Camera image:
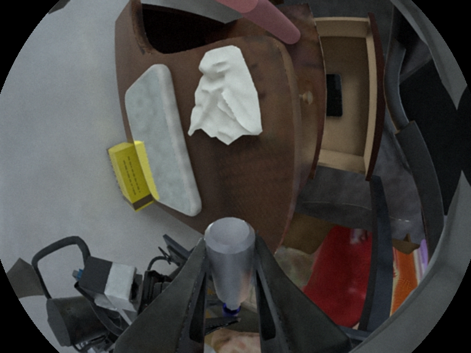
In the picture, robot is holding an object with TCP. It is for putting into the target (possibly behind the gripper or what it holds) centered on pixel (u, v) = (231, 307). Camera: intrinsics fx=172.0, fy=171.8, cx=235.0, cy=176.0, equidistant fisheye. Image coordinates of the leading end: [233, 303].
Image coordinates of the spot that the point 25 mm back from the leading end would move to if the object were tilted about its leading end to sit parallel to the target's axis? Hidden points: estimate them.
[235, 295]
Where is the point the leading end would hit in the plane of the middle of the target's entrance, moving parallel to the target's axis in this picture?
[232, 306]
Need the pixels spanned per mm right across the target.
1.0
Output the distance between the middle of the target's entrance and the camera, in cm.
18.5 cm
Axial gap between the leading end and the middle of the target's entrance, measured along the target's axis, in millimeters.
Can't tell exactly at this size: roughly 0 to 19 mm. A closer look would settle it.
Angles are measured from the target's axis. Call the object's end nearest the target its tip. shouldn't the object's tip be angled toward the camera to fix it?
no
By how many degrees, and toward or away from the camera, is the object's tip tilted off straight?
2.0 degrees, toward the camera.
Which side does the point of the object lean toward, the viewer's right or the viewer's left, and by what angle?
The viewer's right, 7.2°
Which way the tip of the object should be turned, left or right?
It should be turned to the left.
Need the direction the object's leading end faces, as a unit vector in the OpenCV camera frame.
[0.01, 0.89, 0.45]
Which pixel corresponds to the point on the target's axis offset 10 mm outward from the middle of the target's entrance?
[232, 304]
